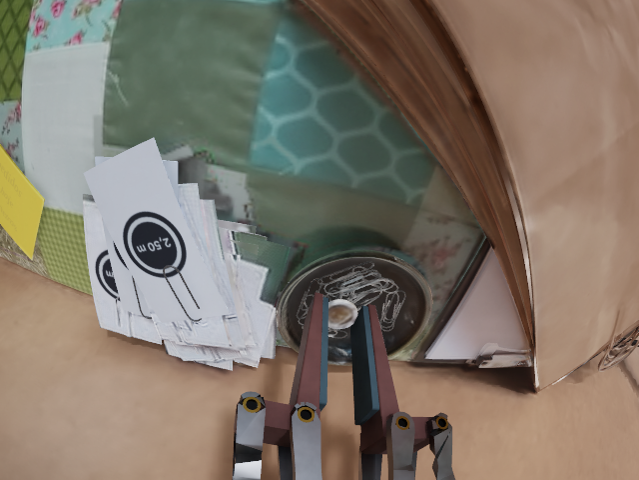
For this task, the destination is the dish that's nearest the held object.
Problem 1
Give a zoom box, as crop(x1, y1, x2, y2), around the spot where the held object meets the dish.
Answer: crop(190, 130, 540, 480)
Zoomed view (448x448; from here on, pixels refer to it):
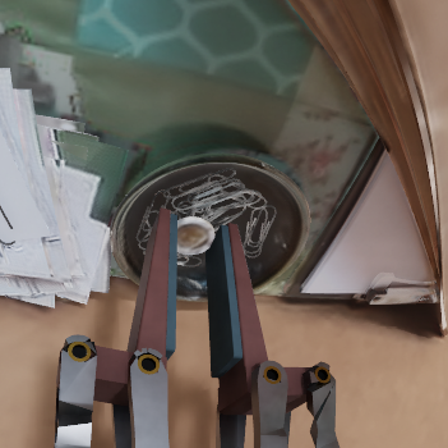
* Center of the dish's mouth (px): (213, 244)
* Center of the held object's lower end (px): (191, 235)
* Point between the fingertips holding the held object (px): (192, 238)
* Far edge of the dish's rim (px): (217, 298)
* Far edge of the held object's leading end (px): (193, 251)
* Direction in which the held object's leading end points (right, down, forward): [0.01, -0.45, 0.89]
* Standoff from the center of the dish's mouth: 3 mm
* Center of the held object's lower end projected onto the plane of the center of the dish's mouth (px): (190, 230)
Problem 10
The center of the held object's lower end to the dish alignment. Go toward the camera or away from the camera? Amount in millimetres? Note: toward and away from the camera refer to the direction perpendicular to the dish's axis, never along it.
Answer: Away, 10 mm
